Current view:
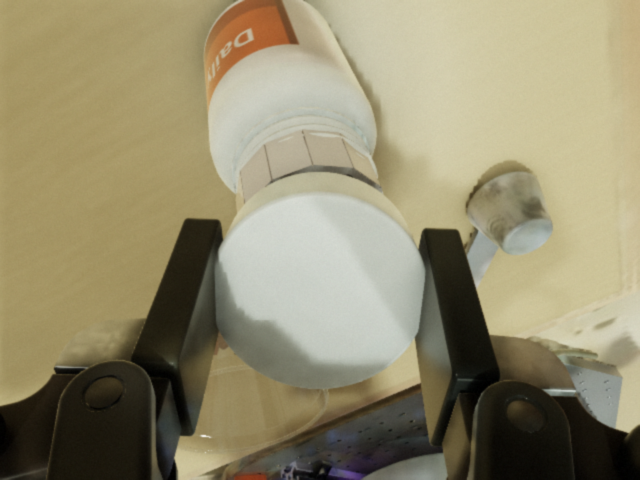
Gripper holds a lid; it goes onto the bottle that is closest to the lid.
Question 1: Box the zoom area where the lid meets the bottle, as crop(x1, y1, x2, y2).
crop(140, 110, 500, 470)
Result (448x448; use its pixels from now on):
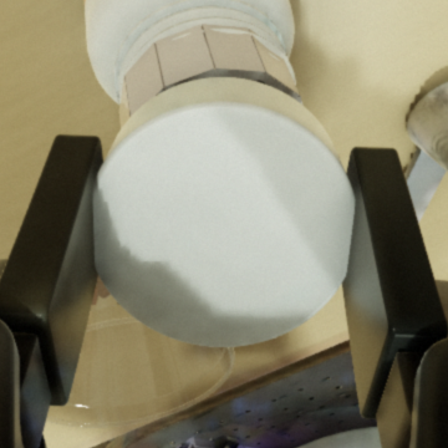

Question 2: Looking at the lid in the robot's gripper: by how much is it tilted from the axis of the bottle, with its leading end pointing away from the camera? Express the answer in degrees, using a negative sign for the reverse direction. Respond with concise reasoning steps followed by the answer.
If it were straight, the lid would be seen about 49° from end-on
It's seen about 23° from end-on
Its back end leans 49 - 23 = 26° toward the camera, so its leading end points away from the camera
Final answer: 26

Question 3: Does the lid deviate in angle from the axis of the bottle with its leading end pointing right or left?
Right

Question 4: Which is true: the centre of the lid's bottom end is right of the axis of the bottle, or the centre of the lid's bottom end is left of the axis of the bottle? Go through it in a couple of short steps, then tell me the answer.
Leading end at (222, 193), bottle at (218, 144)
Gap along the axis ≈ 15.0 mm
Pushed straight on, it lands at (208, 139)
Its miss has a component of 8.2 px left
Scale that way ≈ 4.92 px/mm
Offset = 8.2 / 4.92 = 1.7 mm
Final answer: Left

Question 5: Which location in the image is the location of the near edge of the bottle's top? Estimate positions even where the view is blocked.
(199, 72)

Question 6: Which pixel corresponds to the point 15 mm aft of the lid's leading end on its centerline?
(222, 230)

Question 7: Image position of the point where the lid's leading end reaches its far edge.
(244, 295)

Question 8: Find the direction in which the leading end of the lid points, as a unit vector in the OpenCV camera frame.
[0.01, -0.35, 0.94]
